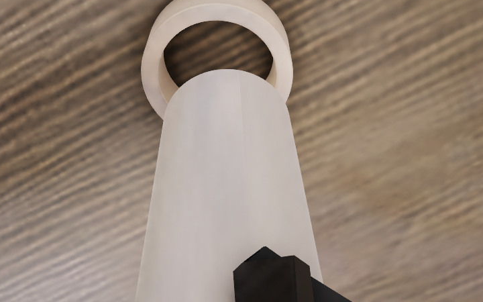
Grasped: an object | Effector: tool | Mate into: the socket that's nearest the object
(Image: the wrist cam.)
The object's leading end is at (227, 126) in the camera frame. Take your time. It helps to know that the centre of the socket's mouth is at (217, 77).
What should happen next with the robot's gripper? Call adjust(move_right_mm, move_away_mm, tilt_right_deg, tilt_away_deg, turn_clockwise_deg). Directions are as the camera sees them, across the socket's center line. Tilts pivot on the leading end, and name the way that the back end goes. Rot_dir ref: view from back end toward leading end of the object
adjust(-3.0, 0.3, -1, 1, 0)
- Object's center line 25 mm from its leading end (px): (228, 189)
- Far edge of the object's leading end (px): (224, 178)
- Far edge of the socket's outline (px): (215, 128)
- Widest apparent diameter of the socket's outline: 119 px
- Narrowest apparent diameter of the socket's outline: 106 px
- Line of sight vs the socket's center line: 26°
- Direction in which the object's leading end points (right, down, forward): [-0.04, -0.52, 0.86]
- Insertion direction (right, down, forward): [-0.02, -0.53, 0.85]
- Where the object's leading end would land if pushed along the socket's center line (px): (228, 77)
